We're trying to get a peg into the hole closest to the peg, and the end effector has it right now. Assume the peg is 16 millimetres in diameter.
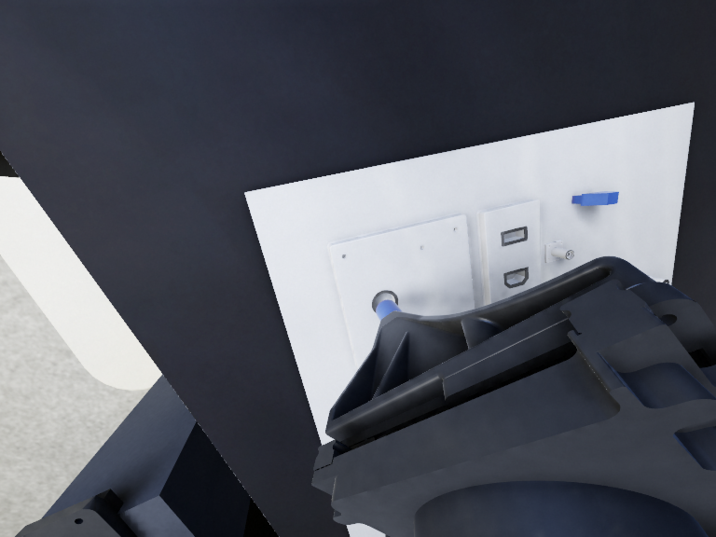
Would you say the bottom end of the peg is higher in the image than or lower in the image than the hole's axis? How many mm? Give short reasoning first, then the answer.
Leading end at (386, 310), hole at (385, 303)
Gap along the axis ≈ 21.4 mm
Pushed straight in, it lands at (379, 299)
Its miss has a component of 4.1 px up in the image
Scale that way ≈ 1.18 px/mm
Offset = 4.1 / 1.18 = 3.5 mm
Answer: Higher, 3.5 mm
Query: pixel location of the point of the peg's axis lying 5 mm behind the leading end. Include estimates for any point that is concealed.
(388, 312)
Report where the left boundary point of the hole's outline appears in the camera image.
(374, 304)
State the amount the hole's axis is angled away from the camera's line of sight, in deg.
27°
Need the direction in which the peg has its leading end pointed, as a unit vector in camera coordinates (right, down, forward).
[-0.17, -0.23, 0.96]
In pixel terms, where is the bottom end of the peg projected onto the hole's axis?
(393, 313)
